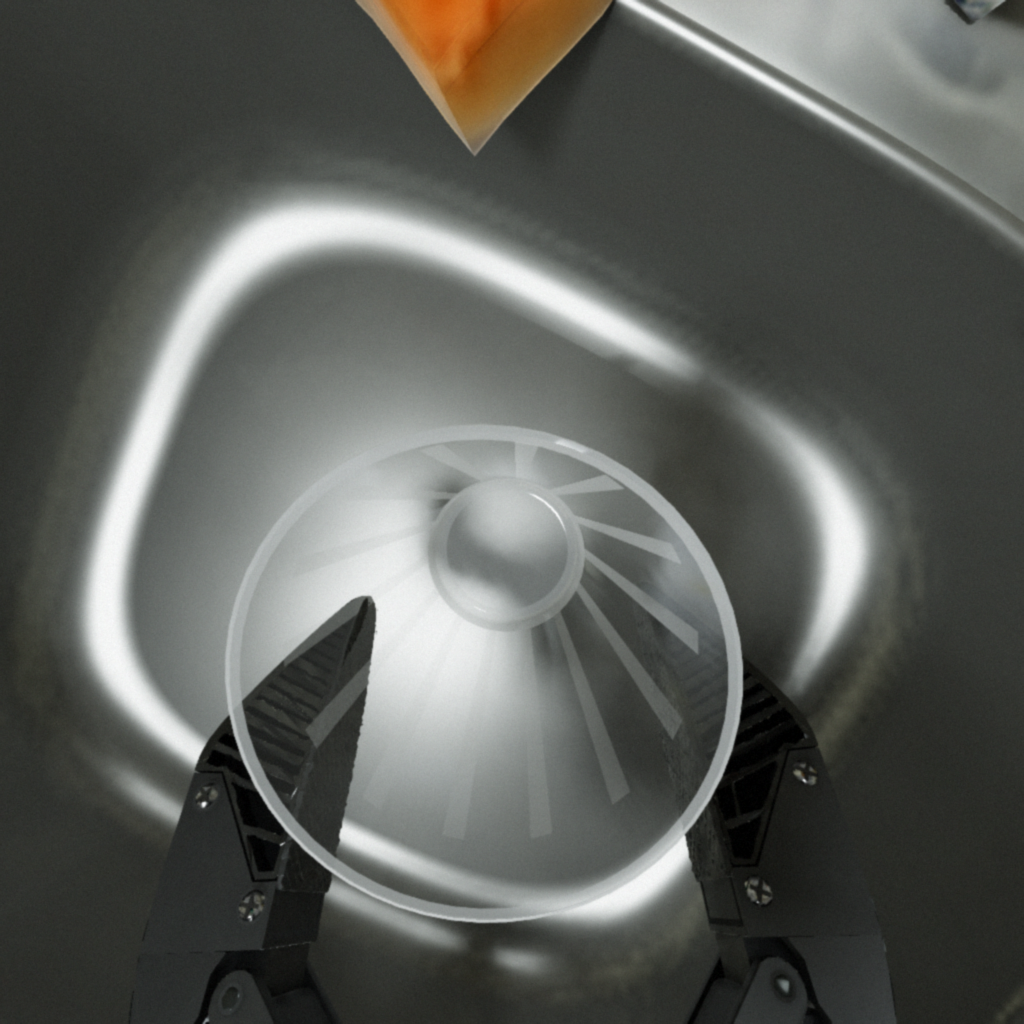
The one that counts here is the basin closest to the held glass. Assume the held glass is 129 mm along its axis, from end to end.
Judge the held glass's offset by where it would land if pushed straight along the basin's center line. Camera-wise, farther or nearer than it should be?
Nearer

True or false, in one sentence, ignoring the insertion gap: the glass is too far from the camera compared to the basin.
False, it is not too far from the camera.

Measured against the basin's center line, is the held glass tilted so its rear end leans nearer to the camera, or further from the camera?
nearer

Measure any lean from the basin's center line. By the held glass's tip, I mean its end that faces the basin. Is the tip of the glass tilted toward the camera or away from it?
away

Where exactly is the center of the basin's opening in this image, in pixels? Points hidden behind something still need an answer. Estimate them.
(451, 611)

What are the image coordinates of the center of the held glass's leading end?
(507, 550)

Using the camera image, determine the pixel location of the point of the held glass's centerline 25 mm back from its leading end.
(504, 562)

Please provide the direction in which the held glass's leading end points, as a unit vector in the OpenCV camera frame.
[0.03, -0.10, 0.99]

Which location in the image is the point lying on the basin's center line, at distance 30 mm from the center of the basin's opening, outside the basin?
(440, 638)

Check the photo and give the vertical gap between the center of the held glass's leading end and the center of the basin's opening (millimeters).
6

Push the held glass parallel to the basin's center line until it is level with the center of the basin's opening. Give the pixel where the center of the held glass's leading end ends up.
(507, 547)
